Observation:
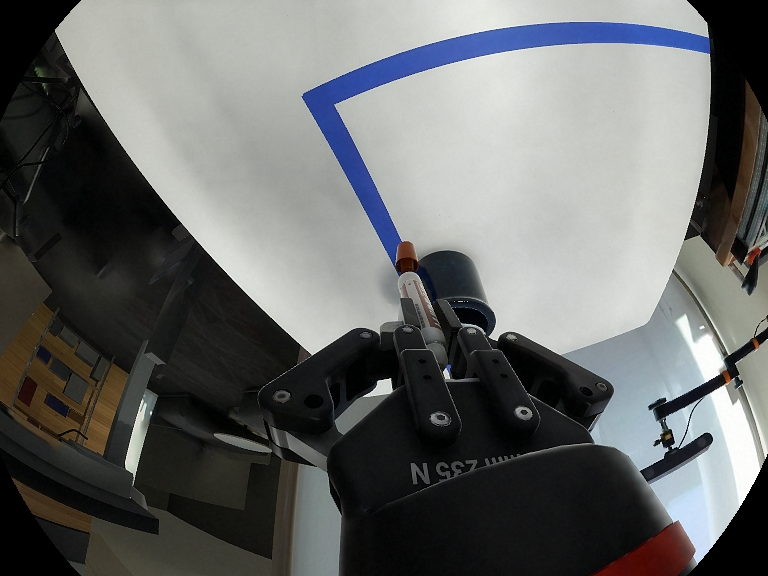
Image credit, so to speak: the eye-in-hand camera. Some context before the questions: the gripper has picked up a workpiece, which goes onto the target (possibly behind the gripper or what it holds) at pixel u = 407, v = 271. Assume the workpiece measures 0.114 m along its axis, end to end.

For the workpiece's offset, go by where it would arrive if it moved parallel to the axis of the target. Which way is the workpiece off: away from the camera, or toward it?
away
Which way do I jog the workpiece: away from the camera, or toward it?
toward
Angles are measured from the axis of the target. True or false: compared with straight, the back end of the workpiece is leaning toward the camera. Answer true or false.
true
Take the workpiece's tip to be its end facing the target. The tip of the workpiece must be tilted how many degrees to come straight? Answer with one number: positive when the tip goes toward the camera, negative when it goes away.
+22.6°
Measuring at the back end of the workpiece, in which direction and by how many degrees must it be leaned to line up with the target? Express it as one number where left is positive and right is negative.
+6.0°
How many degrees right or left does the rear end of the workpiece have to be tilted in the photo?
6.0° left.
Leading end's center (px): [409, 282]
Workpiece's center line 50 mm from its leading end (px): [419, 313]
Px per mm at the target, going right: 1.3
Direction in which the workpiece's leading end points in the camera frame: [-0.05, -0.40, 0.92]
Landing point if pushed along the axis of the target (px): [408, 277]
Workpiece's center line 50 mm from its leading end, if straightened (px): [412, 336]
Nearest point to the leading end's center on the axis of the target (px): [407, 276]
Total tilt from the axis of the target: 23.3 deg
